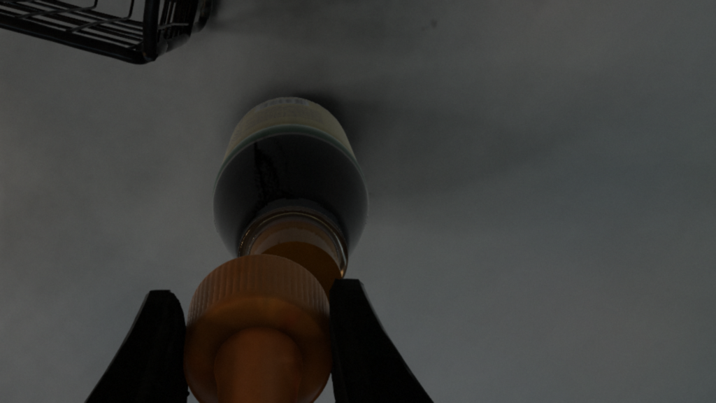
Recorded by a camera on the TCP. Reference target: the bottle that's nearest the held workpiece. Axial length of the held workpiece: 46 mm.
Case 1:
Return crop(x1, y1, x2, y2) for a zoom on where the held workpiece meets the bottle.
crop(130, 83, 450, 403)
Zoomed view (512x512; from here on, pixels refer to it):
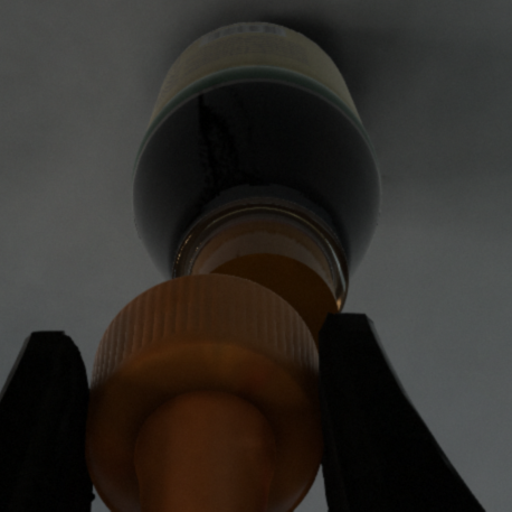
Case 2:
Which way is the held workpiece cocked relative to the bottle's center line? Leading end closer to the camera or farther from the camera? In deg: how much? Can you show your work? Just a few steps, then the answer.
If it were straight, the held workpiece would be seen about 27° from end-on
It's seen about 27° from end-on
Its tail end leans 27 - 27 = 0°
Answer: 0°
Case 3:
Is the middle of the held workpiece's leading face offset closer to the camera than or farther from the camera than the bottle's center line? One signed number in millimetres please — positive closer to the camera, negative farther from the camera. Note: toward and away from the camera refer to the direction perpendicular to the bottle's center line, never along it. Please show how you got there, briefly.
Leading end at (207,375), bottle at (262,325)
Gap along the axis ≈ 23.6 mm
Pushed straight on, it lands at (212,307)
Its miss has a component of 17.6 px closer to the camera
Scale that way ≈ 5.67 px/mm
Offset = 17.6 / 5.67 = 3.1 mm
Answer: +3.1
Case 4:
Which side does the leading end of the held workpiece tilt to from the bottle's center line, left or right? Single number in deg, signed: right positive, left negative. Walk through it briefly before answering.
Leading end at (207,375)
30 mm back along its center line: (204,497)
If it were straight, that would be at (199,496)
The difference has a component of 5.4 px right
At about 8.84 px/mm, that's 5.4 / 8.84 = 0.6 mm
Its tail end leans asin(0.6 / 30) = 1° that way, so its leading end points left
Answer: -1
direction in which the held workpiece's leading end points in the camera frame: [-0.12, -0.30, 0.95]
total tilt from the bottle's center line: 1°
